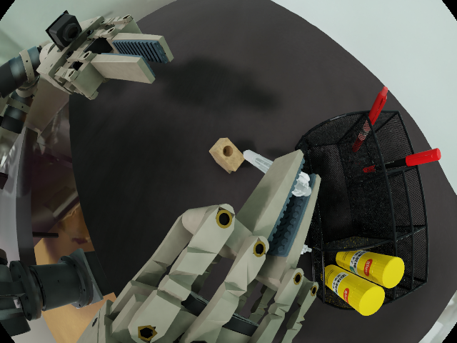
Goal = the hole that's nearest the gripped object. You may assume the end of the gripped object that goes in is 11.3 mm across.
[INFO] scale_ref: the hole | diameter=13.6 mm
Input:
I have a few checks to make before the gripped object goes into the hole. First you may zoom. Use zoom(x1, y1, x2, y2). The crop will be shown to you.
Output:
zoom(190, 120, 290, 220)
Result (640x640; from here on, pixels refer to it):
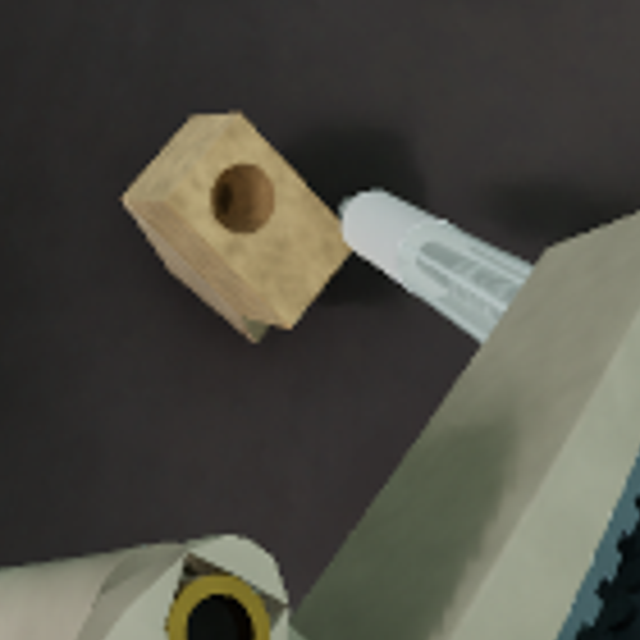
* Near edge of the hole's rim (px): [211, 196]
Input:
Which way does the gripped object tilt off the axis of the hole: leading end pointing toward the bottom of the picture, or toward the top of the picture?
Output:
Up
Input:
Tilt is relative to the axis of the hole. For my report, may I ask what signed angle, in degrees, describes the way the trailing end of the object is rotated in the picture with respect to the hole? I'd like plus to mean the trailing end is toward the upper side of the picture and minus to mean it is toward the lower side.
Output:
-7°
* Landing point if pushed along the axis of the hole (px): [327, 207]
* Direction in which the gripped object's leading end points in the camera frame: [-0.14, -0.23, 0.96]
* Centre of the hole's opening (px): [243, 198]
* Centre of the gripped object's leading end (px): [350, 209]
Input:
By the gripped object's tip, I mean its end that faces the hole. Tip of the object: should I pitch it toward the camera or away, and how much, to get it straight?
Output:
Toward, 19°
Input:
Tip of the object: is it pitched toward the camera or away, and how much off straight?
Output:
Away, 19°
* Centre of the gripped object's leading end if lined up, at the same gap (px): [264, 200]
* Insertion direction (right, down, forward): [-0.46, -0.13, 0.88]
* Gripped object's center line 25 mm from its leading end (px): [382, 229]
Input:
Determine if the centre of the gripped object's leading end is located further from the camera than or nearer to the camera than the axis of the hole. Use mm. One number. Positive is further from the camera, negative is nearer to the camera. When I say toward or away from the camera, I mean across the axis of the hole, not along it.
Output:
18.7
